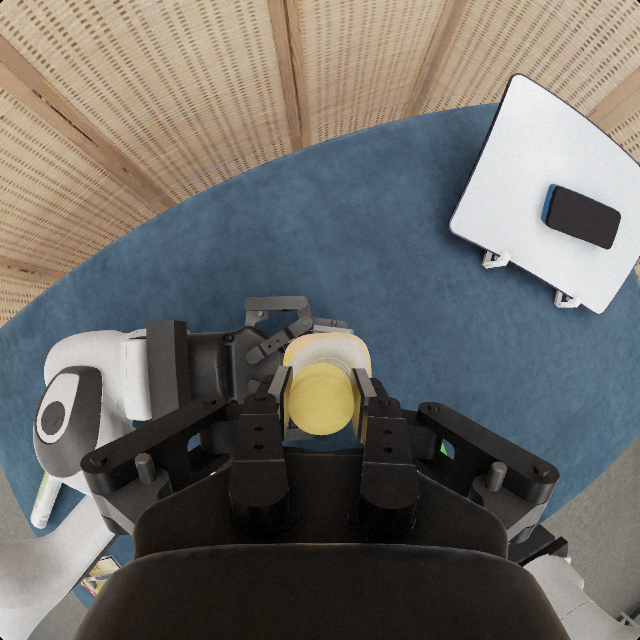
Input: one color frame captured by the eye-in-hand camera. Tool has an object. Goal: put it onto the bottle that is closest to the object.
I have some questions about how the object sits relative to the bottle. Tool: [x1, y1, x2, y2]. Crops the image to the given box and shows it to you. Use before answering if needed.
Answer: [240, 350, 360, 470]
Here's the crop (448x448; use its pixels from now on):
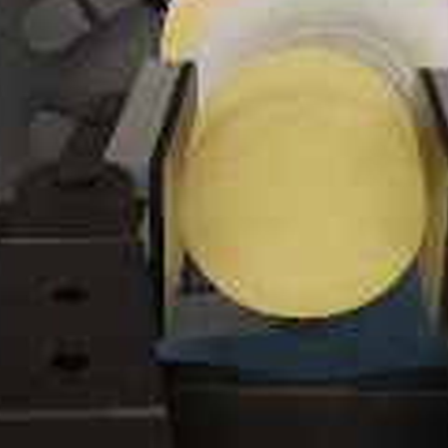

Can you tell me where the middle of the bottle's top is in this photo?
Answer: (331,143)

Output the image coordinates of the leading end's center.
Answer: (303,155)

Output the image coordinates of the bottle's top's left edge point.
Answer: (238,143)

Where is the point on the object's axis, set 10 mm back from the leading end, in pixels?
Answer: (303,186)

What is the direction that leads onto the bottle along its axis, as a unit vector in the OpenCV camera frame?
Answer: [0.01, 0.05, 1.00]

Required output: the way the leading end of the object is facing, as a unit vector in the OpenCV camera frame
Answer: [0.00, -0.18, 0.98]

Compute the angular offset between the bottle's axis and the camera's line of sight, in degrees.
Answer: 9.7

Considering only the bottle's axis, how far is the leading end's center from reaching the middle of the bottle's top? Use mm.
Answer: Can't tell exactly from nearly end-on: roughly 2 to 20 mm. A side view would help.

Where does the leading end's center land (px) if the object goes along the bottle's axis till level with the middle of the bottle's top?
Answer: (303,146)

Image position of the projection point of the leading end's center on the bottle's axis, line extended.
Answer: (332,152)

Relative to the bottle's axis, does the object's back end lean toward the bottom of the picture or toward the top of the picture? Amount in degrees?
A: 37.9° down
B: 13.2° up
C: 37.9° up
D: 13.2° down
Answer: D

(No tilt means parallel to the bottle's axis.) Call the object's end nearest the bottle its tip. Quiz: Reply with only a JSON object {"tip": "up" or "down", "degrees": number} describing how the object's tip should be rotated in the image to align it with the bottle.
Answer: {"tip": "down", "degrees": 13.2}

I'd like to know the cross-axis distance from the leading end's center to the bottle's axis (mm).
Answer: 3.9
